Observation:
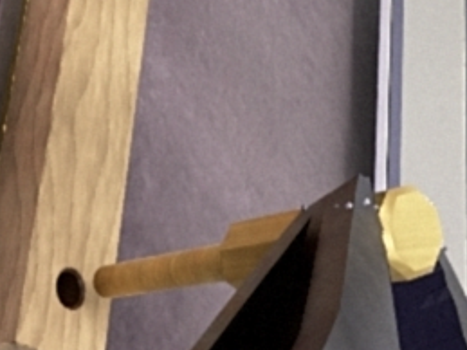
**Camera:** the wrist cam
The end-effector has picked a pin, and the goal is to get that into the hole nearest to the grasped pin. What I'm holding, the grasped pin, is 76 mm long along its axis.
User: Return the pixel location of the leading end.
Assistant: [103, 282]

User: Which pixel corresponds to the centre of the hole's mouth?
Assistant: [71, 288]

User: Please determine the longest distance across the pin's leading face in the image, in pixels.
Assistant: 33

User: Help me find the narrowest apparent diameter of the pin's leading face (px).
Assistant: 29

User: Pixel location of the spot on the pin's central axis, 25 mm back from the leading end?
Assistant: [182, 269]

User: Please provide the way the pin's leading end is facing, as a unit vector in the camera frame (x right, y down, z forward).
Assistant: [-0.67, 0.12, 0.73]

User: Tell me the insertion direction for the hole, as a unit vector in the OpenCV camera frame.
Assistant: [-0.87, 0.15, 0.46]

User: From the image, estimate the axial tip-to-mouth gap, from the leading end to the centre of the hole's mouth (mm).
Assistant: 4

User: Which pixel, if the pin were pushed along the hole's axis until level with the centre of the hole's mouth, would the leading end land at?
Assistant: [86, 285]

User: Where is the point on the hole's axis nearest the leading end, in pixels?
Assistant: [89, 285]

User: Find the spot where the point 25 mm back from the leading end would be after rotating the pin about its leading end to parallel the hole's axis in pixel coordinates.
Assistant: [217, 263]

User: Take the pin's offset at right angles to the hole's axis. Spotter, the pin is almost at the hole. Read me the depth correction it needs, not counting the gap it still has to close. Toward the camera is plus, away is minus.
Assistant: +4 mm

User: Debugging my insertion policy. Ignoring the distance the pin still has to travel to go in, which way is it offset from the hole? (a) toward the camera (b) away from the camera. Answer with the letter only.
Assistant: b

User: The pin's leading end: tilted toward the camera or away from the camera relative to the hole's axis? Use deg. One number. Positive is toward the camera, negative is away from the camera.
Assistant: -19

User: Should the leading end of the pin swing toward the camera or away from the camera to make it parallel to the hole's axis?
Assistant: toward
